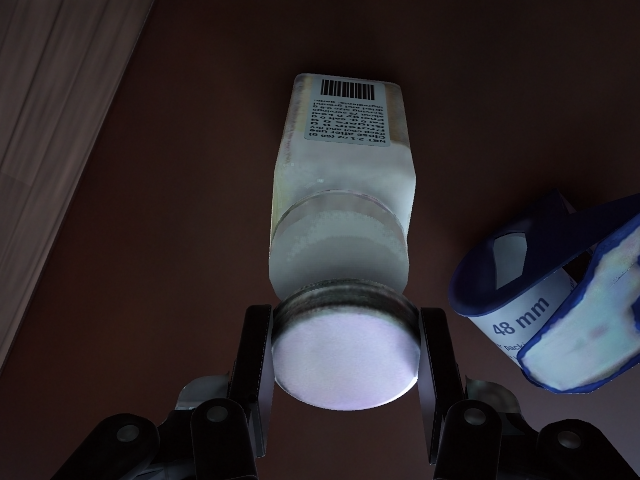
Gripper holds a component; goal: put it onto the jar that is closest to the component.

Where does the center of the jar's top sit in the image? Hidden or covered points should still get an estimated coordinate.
[338, 271]

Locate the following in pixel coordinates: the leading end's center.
[345, 334]

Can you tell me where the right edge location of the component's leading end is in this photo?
[425, 336]

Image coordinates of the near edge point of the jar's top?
[339, 209]

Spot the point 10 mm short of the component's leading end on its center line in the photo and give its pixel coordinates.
[345, 362]

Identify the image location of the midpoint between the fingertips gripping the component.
[345, 326]

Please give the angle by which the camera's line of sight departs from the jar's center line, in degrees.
34

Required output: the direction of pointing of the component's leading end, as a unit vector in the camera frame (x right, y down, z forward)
[0.03, -0.64, 0.77]

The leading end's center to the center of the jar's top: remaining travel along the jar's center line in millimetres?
4.7 mm

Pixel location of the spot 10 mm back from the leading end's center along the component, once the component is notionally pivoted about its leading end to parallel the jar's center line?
[345, 358]

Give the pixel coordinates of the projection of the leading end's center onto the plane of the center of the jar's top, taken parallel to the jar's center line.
[345, 324]

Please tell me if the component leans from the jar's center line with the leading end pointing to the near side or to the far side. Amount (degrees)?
8° to the near side

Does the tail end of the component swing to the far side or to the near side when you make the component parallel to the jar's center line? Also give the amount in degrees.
8° to the near side

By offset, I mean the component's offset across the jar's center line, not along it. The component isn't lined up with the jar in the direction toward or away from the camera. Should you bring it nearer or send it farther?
Nearer

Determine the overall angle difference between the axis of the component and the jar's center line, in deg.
8
